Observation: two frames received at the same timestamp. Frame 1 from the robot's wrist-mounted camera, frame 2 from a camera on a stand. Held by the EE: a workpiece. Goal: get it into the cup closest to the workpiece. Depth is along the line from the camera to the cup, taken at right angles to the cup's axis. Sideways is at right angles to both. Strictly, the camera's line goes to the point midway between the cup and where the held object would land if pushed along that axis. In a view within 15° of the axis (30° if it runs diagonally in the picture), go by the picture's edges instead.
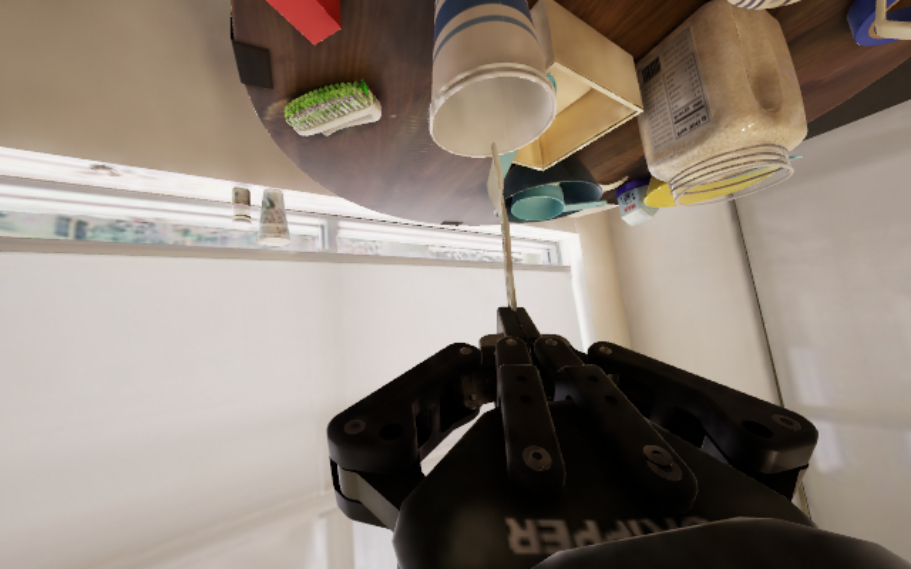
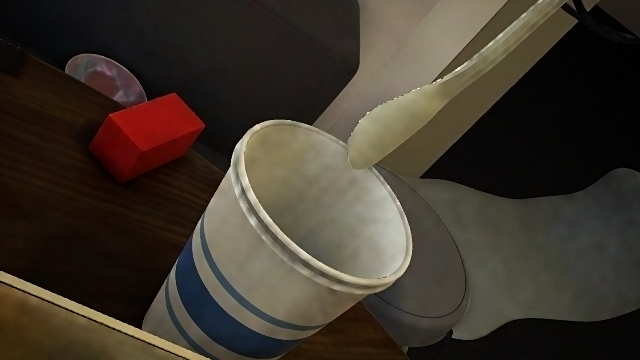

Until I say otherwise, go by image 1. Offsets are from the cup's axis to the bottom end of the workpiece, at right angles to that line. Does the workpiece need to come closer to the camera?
Yes.
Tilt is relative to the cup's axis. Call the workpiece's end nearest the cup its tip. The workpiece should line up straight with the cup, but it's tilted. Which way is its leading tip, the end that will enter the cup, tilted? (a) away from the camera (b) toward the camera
a
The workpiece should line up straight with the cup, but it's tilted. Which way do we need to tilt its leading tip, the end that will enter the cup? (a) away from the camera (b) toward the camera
b
